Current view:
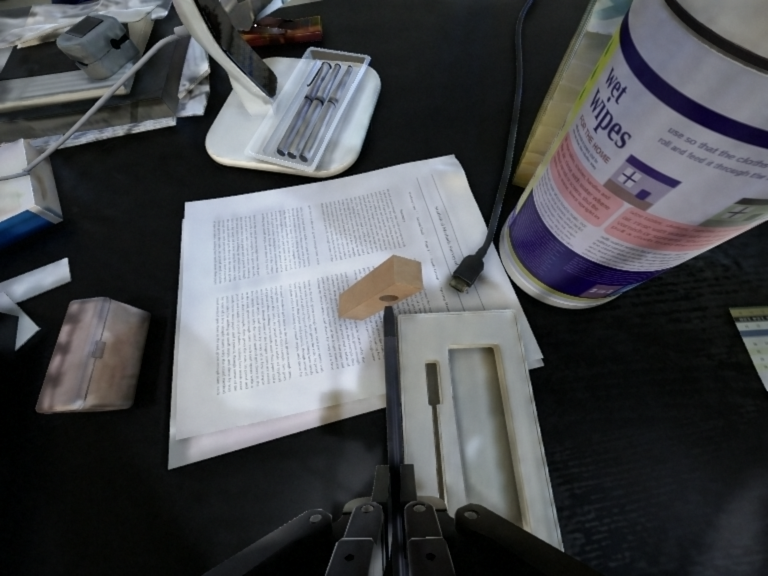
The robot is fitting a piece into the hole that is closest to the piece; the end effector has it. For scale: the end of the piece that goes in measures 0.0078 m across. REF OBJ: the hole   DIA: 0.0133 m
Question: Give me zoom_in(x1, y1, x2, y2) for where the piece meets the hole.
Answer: zoom_in(330, 280, 430, 380)
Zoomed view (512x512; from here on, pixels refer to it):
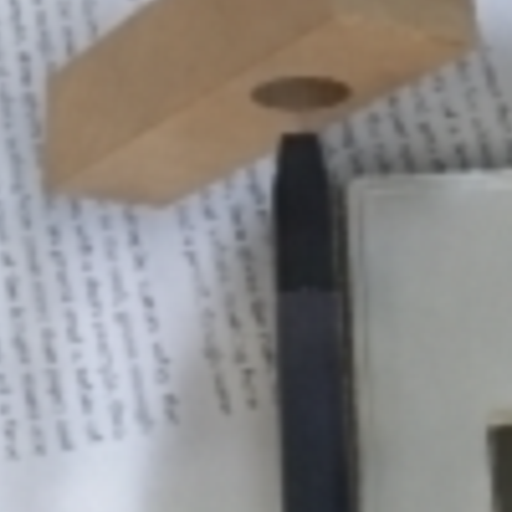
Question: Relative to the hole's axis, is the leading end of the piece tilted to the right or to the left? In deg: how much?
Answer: 1° left
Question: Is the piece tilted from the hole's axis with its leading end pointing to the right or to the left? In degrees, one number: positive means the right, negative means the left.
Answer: -1
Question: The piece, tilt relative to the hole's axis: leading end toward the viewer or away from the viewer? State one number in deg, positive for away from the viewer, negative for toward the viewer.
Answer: 0
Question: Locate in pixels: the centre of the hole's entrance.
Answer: x=300, y=94
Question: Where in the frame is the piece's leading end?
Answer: x=298, y=130
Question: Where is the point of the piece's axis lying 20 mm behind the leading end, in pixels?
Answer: x=306, y=284
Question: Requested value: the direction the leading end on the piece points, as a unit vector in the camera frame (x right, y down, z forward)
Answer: [-0.04, -0.93, 0.37]
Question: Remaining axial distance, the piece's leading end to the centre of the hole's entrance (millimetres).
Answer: 5.5 mm
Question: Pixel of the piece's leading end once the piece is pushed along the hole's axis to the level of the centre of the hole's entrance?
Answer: x=297, y=89
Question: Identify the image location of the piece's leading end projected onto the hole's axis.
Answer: x=302, y=134
